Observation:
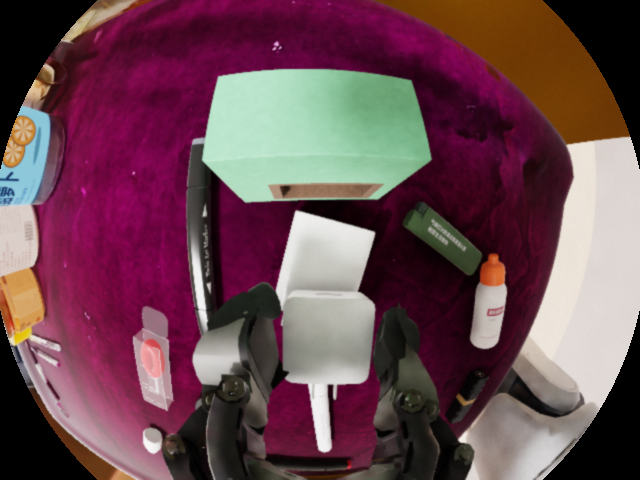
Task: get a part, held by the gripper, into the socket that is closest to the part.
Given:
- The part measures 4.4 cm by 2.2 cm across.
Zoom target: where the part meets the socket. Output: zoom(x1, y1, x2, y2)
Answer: zoom(200, 130, 520, 450)
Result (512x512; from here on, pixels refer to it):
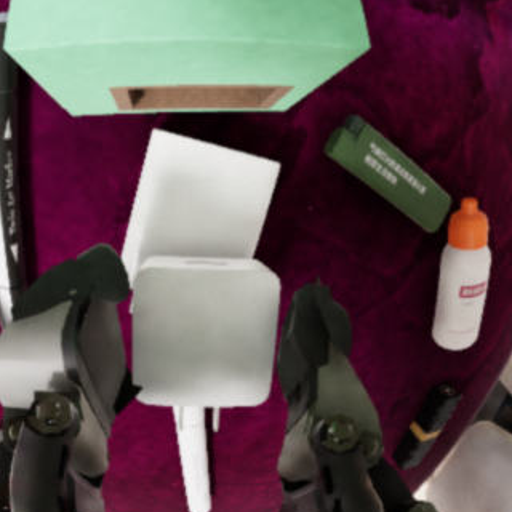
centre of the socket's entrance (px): x=199, y=98
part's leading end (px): x=206, y=262
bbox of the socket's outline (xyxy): [126, 88, 277, 108]
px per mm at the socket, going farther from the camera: 0.8
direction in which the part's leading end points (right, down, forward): [0.04, -1.00, 0.07]
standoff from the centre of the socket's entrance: 53 mm
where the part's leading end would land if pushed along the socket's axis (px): x=199, y=99
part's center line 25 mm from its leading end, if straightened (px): x=209, y=335
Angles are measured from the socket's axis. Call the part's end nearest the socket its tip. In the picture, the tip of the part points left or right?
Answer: right
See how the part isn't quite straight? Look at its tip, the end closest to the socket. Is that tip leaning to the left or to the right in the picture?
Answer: Right
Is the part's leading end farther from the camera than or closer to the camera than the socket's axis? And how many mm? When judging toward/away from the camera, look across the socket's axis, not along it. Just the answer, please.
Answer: 2 mm farther
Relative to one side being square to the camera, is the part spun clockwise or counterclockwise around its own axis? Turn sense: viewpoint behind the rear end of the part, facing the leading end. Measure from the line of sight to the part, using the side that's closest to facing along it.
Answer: clockwise
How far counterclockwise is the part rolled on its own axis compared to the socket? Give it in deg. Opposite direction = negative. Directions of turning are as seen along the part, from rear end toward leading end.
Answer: 4
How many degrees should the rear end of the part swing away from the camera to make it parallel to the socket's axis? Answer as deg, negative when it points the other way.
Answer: 0
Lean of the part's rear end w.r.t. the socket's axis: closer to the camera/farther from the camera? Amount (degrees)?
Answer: 0°
